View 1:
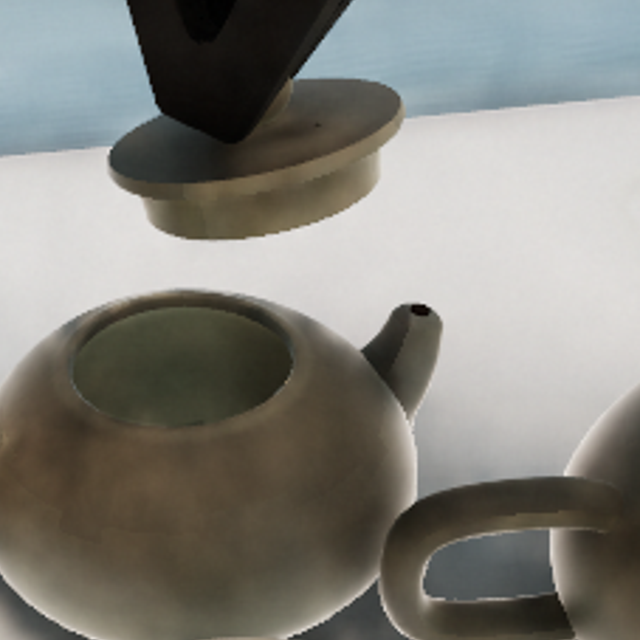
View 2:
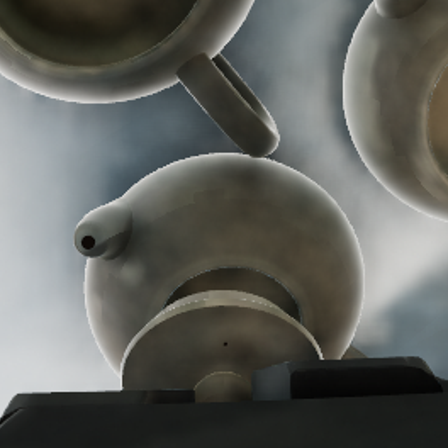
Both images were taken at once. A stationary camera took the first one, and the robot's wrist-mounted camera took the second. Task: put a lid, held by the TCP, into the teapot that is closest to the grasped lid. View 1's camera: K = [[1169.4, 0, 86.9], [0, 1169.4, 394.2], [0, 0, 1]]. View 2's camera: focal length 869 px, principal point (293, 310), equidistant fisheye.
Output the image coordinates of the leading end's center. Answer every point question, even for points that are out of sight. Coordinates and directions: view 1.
(262, 192)
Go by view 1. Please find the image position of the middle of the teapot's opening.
(179, 356)
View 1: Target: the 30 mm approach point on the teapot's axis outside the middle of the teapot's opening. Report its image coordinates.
(166, 202)
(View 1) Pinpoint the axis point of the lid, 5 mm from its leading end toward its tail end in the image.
(256, 161)
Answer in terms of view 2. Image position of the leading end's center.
(221, 351)
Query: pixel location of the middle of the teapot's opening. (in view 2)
(230, 334)
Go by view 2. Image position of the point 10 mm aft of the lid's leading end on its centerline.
(222, 382)
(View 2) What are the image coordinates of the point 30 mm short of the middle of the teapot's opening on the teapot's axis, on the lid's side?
(237, 398)
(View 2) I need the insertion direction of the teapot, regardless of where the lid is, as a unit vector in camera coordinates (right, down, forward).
[-0.11, -0.49, 0.86]
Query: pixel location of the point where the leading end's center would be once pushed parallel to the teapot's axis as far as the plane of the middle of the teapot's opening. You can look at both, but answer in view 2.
(215, 282)
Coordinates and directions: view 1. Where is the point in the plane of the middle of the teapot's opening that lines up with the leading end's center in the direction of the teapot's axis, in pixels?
(267, 372)
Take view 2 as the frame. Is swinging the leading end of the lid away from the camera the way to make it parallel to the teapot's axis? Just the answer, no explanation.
Yes
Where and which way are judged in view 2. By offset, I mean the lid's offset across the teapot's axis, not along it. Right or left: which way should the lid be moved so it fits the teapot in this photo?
right
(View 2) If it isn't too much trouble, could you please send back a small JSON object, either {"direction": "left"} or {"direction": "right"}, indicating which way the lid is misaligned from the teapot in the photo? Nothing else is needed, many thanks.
{"direction": "left"}
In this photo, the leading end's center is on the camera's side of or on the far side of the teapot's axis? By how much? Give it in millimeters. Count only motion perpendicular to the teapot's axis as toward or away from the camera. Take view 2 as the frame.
16.0 mm to the camera's side
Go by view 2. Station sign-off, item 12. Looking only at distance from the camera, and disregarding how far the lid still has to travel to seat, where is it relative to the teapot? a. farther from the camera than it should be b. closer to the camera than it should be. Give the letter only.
b
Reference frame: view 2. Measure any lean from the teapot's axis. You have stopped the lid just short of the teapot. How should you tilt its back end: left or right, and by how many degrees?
Right, 1.5°
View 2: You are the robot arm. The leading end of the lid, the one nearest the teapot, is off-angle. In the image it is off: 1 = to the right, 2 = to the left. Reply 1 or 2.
1
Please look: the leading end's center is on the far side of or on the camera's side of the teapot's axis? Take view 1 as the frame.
Camera's side
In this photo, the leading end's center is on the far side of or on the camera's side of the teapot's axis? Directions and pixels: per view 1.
Camera's side
